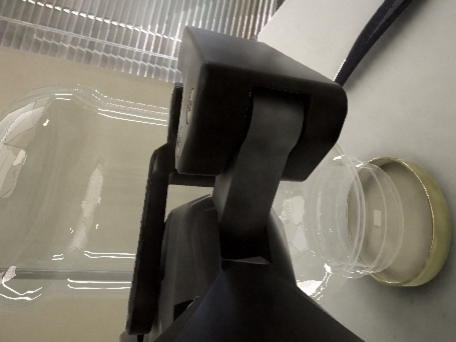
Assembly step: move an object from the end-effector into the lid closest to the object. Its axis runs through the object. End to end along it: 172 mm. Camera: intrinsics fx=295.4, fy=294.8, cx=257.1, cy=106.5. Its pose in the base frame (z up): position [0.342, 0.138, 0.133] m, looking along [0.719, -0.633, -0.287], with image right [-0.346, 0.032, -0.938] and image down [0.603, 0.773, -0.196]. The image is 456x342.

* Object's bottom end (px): (365, 214)
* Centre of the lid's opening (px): (381, 216)
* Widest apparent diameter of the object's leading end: 110 px
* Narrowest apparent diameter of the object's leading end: 69 px
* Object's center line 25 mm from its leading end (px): (327, 210)
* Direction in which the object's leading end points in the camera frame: [0.94, 0.19, 0.29]
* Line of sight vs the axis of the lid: 48.9°
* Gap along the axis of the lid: 3.7 mm
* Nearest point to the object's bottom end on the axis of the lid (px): (376, 215)
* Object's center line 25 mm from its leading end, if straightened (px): (327, 210)
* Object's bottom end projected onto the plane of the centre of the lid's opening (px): (370, 215)

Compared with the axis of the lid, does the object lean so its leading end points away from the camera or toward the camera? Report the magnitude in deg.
0.1° away

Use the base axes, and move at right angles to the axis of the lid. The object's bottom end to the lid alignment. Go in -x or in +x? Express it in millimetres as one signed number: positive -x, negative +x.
8.5

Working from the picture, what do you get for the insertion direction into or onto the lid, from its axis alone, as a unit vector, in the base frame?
[0.00, 0.00, -1.00]

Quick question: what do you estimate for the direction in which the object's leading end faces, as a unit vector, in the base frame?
[0.00, -0.01, -1.00]

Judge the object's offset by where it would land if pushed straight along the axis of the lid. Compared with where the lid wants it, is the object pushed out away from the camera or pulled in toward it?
Pushed out

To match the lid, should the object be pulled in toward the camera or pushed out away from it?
Pulled in

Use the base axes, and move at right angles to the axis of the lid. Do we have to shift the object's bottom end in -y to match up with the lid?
No

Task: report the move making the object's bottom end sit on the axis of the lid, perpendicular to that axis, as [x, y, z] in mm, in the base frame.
[-8.5, 3.5, 0.0]

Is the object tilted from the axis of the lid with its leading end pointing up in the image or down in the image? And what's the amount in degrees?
0.6° up
